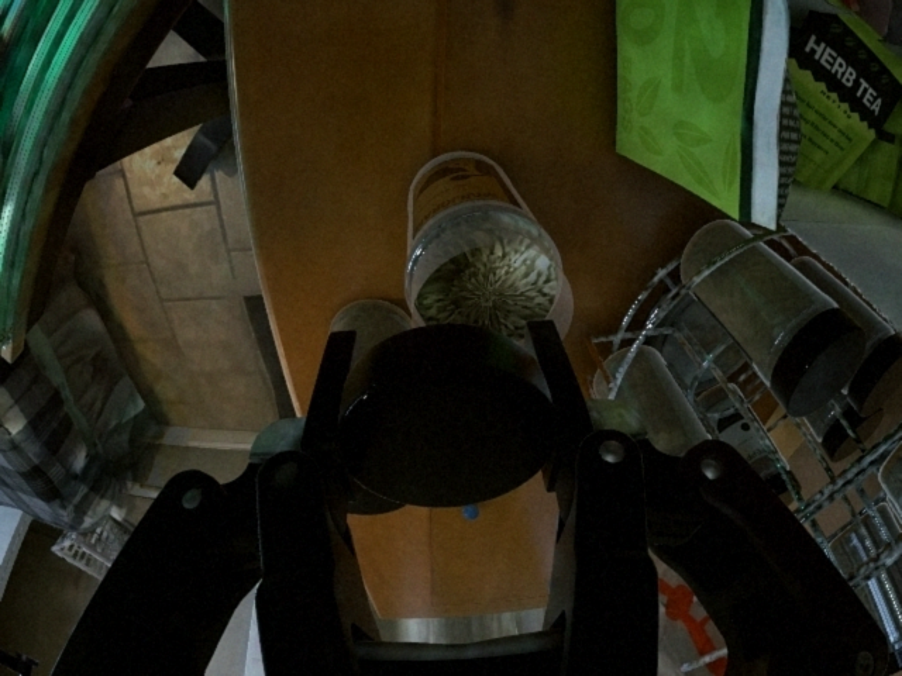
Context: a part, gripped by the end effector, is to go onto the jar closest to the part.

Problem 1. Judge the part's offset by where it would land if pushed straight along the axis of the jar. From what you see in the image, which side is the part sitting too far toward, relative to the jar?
The left
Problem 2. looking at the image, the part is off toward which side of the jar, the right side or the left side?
the left side
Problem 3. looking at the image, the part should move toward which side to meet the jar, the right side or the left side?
the right side
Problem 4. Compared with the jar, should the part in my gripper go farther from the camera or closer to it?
It should go closer to the camera.
